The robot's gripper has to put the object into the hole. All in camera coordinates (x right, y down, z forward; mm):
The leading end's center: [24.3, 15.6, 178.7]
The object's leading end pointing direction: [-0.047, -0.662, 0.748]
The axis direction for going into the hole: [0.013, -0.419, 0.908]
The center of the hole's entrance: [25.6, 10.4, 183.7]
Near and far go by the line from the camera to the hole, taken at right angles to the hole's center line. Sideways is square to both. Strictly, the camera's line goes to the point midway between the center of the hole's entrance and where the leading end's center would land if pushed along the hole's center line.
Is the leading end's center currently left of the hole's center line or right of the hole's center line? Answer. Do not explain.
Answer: left
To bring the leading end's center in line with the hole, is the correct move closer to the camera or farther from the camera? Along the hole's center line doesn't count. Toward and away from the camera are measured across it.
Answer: closer
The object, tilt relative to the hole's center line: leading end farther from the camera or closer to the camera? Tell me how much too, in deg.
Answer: closer, 17°
